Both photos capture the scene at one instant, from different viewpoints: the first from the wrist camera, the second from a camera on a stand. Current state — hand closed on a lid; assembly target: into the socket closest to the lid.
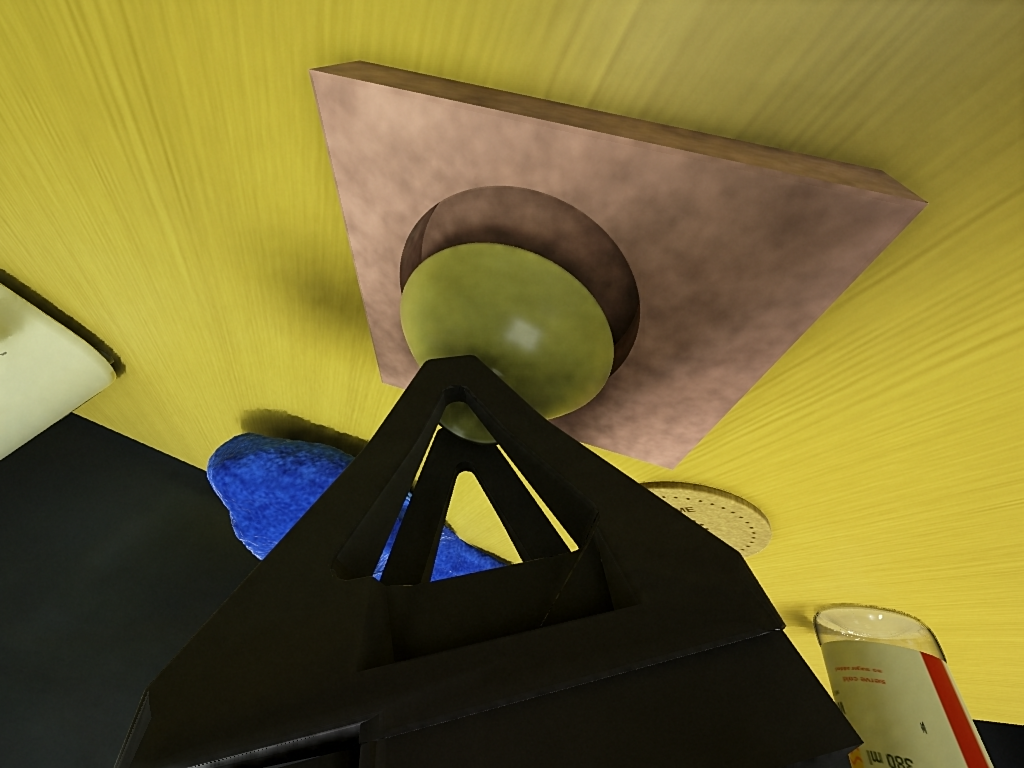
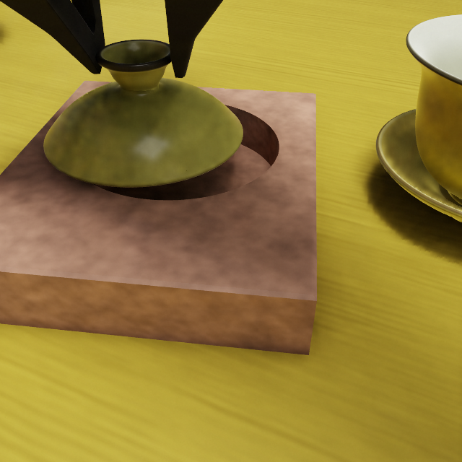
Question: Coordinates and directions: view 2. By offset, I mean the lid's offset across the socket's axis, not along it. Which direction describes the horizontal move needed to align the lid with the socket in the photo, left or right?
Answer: Right

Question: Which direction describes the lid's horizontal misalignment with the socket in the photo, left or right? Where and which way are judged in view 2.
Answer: Left

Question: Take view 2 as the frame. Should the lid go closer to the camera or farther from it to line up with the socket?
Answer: Closer

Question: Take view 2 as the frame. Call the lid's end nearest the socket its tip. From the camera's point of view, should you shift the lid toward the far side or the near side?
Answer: The near side

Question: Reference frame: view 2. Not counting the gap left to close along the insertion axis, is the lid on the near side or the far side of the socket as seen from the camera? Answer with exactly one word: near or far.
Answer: far
